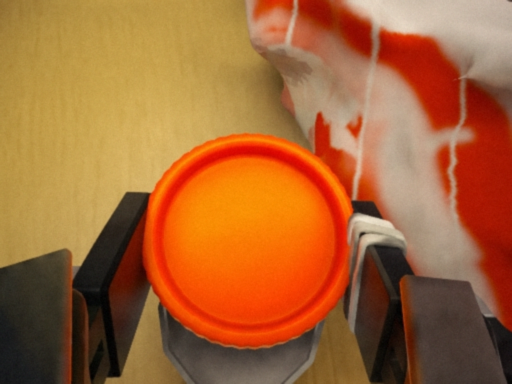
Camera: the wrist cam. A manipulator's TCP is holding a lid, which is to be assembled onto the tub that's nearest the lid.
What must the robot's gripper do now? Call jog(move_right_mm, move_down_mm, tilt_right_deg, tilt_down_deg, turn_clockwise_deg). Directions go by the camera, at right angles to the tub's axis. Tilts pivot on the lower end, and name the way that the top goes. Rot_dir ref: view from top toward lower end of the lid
jog(-1.9, 17.1, -1, 1, 0)
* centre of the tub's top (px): [241, 312]
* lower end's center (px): [249, 240]
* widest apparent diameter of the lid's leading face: 206 px
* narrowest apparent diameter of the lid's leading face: 202 px
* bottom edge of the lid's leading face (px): [248, 349]
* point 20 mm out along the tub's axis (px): [241, 309]
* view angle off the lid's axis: 13°
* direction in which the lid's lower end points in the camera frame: [-0.04, 0.33, 0.94]
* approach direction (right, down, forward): [-0.02, 0.31, 0.95]
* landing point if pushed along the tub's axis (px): [249, 250]
